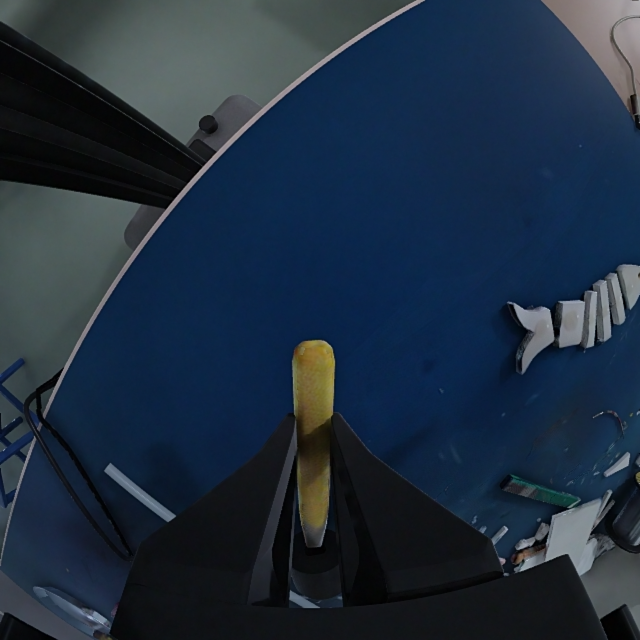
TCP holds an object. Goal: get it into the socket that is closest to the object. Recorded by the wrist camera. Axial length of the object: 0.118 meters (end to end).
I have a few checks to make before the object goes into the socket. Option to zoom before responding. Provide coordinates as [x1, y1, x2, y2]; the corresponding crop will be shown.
[250, 460, 350, 560]
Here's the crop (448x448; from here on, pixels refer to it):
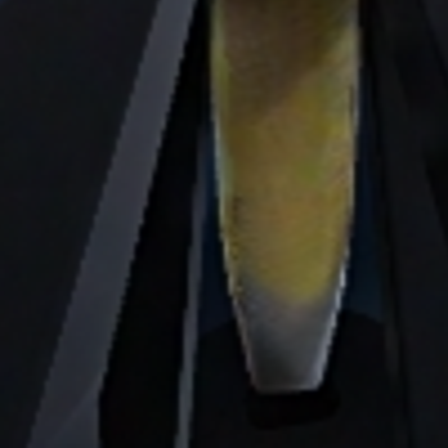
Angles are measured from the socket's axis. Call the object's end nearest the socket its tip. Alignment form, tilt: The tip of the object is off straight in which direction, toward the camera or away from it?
The tip is off straight by 10° away from the camera.
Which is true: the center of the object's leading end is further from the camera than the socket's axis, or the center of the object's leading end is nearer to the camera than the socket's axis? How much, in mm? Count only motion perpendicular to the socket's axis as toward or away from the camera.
nearer, 1 mm
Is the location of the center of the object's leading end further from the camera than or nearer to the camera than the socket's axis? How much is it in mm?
nearer, 1 mm
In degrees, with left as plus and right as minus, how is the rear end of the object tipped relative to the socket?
-6°
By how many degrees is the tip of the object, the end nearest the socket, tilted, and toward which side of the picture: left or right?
6° to the left
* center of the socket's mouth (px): [291, 402]
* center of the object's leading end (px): [286, 378]
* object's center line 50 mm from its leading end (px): [284, 129]
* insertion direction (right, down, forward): [0.12, 0.97, 0.22]
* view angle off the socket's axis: 37 deg
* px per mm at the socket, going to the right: 8.4
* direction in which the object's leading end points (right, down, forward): [-0.01, 0.93, 0.37]
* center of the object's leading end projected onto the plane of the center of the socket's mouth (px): [293, 405]
